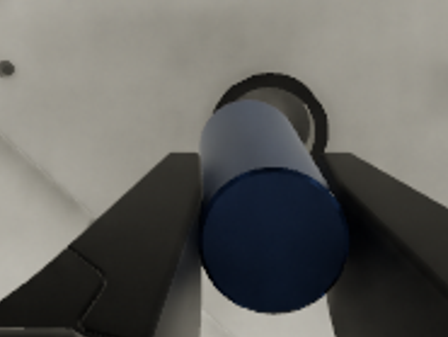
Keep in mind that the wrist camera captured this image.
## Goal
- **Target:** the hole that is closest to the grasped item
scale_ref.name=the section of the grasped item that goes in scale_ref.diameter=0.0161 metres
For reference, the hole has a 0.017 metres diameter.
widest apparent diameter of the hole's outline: 93 px
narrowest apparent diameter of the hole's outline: 91 px
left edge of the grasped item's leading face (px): [199, 147]
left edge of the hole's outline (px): [222, 133]
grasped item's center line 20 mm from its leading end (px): [255, 175]
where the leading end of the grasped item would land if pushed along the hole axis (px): [243, 130]
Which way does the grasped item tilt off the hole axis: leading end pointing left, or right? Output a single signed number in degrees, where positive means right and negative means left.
0.0
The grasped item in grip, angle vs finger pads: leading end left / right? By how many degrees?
1.5° right
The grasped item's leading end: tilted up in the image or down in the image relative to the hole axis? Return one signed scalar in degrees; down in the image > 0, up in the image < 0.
-0.8
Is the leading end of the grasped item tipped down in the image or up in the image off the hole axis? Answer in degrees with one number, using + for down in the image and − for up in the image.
-0.8
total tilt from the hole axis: 0.8°
